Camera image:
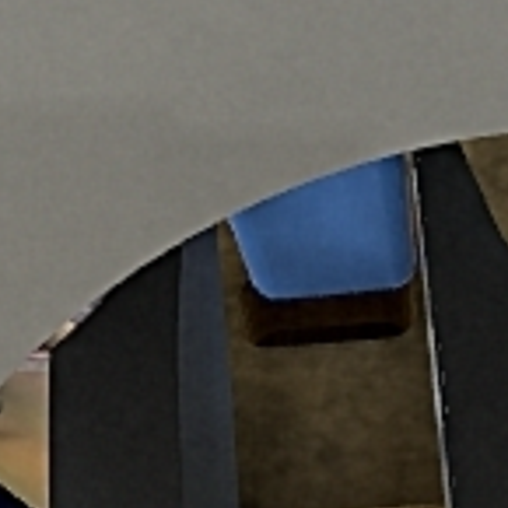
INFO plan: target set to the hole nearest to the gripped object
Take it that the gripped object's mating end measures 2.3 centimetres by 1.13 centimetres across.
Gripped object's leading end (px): [337, 271]
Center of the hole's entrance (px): [325, 304]
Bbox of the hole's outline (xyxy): [237, 264, 415, 346]
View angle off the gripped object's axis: 36 deg
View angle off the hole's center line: 37 deg
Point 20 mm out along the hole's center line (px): [313, 206]
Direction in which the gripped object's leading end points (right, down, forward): [0.08, 0.66, 0.75]
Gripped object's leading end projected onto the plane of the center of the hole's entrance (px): [338, 278]
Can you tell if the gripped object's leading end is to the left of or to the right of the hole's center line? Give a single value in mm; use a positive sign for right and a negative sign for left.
2.2
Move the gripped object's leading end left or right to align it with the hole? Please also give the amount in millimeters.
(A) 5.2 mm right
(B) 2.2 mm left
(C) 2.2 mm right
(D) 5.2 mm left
B
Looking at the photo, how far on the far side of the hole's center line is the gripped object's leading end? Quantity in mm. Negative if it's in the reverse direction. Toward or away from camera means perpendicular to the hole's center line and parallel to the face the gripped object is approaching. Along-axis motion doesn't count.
4.4
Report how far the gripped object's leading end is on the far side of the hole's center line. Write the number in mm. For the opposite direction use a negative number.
4.4
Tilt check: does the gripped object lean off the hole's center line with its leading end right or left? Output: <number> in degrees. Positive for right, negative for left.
4
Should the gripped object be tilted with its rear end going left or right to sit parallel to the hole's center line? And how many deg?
Right, 4 deg
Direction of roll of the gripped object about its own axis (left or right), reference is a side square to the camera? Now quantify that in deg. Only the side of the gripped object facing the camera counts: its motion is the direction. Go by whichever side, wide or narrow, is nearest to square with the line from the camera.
Left, 8 deg
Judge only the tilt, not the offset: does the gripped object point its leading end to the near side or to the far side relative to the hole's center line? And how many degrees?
Far side, 3 deg
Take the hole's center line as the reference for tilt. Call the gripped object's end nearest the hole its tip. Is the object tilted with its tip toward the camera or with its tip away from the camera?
It's tilted 3° with its tip away from the camera.
